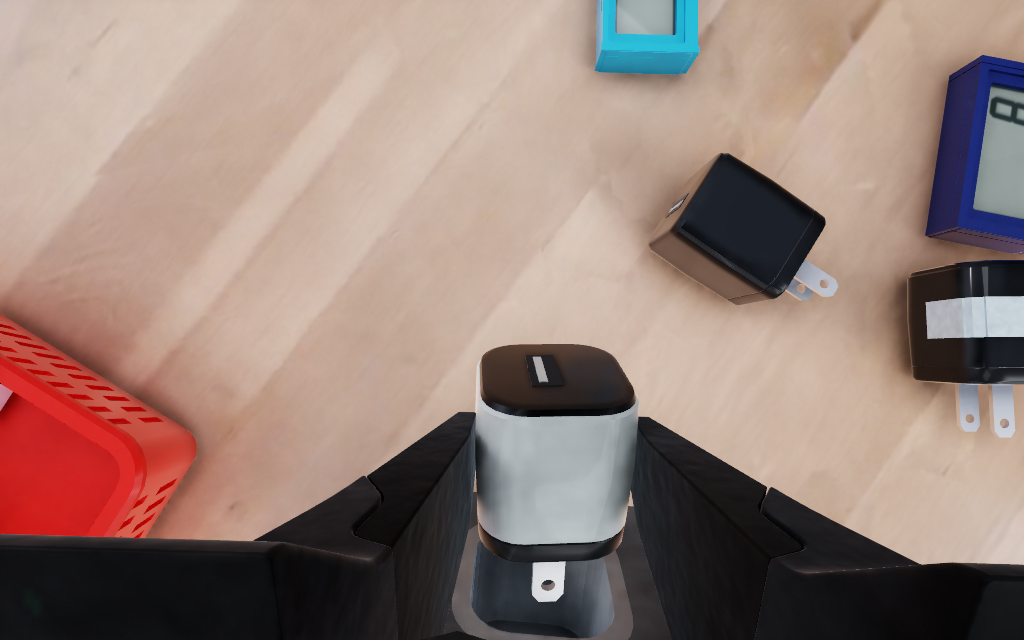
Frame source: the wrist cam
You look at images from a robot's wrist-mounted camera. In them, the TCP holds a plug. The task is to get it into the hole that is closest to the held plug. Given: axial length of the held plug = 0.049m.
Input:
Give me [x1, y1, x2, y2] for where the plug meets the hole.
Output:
[270, 170, 740, 640]
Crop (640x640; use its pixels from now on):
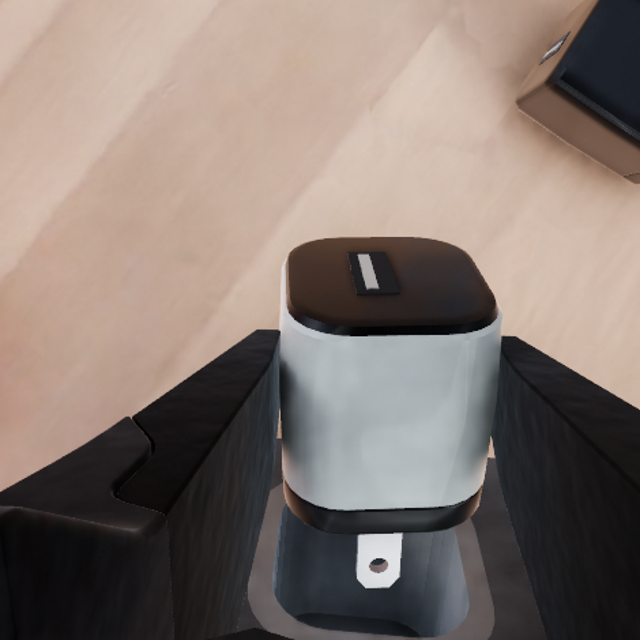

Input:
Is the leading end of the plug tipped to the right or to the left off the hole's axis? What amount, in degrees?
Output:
Right, 3.3°

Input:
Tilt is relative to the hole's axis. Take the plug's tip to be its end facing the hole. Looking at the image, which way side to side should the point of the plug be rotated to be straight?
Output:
Left

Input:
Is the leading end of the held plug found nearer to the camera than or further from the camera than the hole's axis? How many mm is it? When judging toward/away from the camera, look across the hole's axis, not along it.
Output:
Nearer, 7.4 mm

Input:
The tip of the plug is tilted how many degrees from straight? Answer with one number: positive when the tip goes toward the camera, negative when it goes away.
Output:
-4.6°

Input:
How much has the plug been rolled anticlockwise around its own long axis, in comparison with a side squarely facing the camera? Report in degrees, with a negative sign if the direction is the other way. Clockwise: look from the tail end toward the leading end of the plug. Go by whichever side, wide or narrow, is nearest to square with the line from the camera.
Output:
+9.5
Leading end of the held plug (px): [371, 550]
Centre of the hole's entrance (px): [369, 554]
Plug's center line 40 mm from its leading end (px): [383, 330]
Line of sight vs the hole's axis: 49.3°
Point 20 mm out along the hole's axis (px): [382, 454]
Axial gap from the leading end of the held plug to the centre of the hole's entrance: 7.1 mm
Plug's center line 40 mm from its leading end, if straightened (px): [401, 322]
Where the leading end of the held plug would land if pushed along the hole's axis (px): [367, 587]
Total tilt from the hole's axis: 5.6°
